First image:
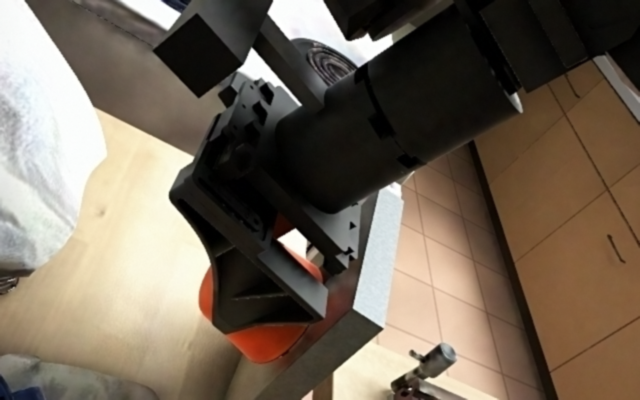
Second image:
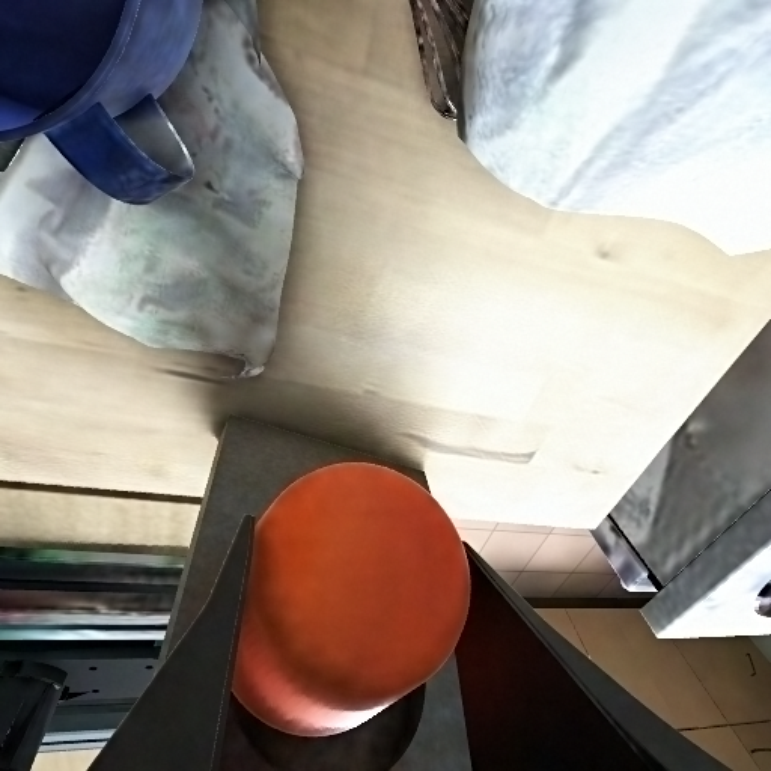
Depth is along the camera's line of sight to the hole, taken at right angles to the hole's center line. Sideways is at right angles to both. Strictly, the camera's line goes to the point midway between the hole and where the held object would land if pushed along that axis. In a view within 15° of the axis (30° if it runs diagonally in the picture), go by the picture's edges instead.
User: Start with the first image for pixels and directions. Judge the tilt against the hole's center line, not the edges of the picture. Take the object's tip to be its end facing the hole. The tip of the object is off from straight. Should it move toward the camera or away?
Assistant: toward
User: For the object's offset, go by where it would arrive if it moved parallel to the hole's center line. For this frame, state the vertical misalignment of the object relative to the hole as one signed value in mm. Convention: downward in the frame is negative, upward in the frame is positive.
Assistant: -12.0 mm
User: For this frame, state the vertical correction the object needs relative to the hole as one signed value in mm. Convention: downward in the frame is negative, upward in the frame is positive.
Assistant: +12.0 mm
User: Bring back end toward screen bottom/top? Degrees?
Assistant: Toward screen bottom, 2°
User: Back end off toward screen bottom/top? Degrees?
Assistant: Toward screen top, 2°
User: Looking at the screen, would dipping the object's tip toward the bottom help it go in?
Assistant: No
